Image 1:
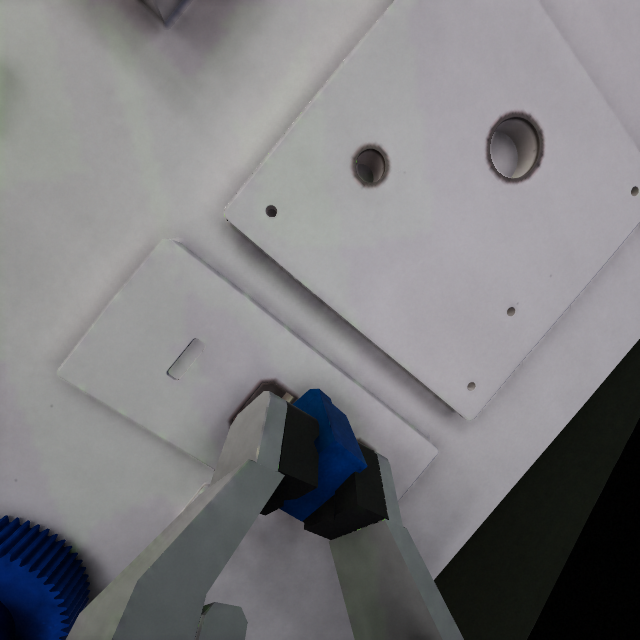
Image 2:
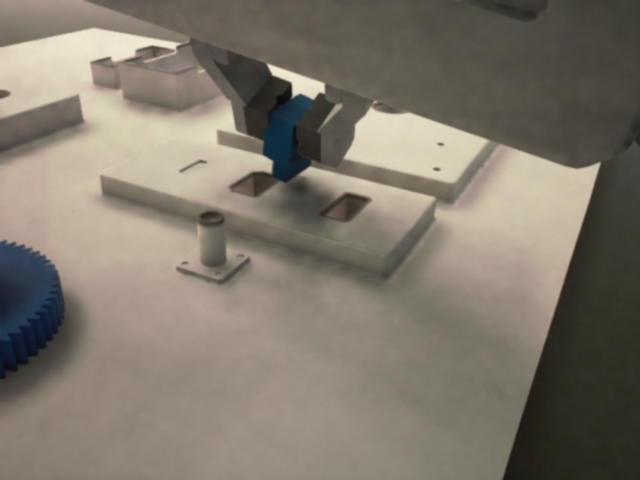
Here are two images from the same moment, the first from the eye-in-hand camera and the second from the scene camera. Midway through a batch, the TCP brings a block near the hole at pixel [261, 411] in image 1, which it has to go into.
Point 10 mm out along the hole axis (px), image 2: x=255, y=157
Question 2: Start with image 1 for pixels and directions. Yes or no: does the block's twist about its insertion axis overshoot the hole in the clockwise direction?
Yes
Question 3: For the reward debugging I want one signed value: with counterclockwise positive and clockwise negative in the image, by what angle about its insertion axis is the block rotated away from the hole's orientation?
-7°
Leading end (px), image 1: x=303, y=408
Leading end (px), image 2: x=289, y=170
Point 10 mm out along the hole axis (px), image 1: x=259, y=428
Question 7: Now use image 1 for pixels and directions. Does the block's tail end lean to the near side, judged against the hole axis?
No
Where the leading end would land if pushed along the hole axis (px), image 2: x=289, y=179
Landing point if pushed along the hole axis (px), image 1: x=302, y=403
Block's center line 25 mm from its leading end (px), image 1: x=317, y=479
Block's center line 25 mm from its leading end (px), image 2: x=297, y=110
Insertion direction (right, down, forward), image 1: [-0.15, -0.14, 0.98]
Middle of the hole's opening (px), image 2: x=255, y=182
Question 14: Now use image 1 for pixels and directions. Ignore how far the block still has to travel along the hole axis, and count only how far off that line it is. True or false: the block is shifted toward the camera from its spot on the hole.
True
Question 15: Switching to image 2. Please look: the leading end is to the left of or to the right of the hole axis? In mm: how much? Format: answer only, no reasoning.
Right, 12.7 mm
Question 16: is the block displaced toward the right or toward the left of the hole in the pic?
toward the right
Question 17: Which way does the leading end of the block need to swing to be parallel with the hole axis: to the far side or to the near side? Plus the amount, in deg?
Near side, 10 degrees
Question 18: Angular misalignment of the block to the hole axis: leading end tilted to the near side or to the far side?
Far side
